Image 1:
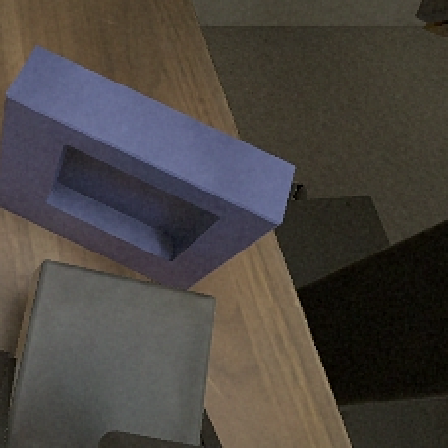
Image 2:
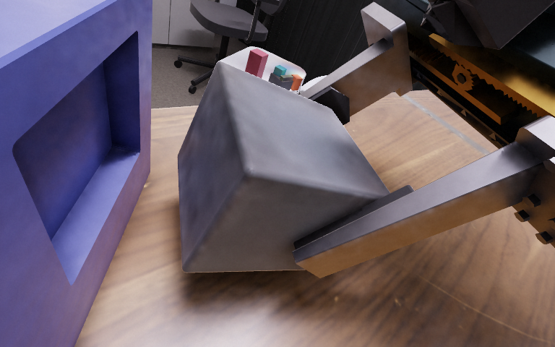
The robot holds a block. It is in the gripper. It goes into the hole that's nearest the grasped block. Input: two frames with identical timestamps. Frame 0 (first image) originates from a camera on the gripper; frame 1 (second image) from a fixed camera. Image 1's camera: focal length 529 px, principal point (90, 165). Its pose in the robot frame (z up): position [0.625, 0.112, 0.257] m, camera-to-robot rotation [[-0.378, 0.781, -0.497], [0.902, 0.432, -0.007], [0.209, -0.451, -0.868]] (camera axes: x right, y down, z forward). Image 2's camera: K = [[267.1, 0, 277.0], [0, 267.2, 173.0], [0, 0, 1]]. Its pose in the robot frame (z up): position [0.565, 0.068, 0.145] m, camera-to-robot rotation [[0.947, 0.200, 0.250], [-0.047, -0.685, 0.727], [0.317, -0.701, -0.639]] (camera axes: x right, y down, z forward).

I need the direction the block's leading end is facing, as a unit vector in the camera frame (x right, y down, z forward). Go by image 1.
[0.19, -0.94, 0.29]

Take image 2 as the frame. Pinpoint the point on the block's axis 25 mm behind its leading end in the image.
(264, 174)

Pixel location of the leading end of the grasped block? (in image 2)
(199, 160)

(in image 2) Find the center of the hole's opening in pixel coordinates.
(106, 150)

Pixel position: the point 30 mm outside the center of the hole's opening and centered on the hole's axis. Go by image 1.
(92, 283)

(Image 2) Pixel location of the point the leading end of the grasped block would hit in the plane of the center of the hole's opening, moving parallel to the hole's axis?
(118, 143)

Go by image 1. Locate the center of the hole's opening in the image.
(123, 209)

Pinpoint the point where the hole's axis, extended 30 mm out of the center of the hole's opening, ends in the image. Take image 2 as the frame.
(215, 172)

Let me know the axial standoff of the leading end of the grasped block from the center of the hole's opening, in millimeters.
24.5 mm

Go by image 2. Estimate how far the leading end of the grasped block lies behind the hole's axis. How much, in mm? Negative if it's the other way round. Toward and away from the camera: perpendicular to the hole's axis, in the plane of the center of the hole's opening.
8.0

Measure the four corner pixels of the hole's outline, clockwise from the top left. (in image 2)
(9, 147), (138, 29), (140, 152), (71, 287)

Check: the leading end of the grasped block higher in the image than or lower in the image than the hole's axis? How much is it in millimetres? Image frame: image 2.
higher, 2.7 mm

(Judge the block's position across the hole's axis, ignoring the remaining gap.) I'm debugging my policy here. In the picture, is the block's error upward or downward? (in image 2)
Upward

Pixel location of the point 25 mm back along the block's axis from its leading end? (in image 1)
(102, 357)

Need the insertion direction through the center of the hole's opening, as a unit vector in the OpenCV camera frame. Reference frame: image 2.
[-0.95, -0.20, -0.25]

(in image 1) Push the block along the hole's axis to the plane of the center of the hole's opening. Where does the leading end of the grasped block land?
(139, 222)

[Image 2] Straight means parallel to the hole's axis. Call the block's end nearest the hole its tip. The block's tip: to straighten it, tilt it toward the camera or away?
Away, by 18.3°.

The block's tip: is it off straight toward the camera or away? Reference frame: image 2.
Toward, by 18.3°.

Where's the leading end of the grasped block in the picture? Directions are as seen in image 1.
(116, 281)

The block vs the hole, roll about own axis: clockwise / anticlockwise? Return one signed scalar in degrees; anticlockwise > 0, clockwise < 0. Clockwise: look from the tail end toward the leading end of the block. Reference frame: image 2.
-1.6

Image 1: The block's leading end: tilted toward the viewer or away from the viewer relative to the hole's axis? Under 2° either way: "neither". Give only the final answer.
toward

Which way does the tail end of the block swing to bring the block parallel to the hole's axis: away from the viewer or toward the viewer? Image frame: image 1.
toward
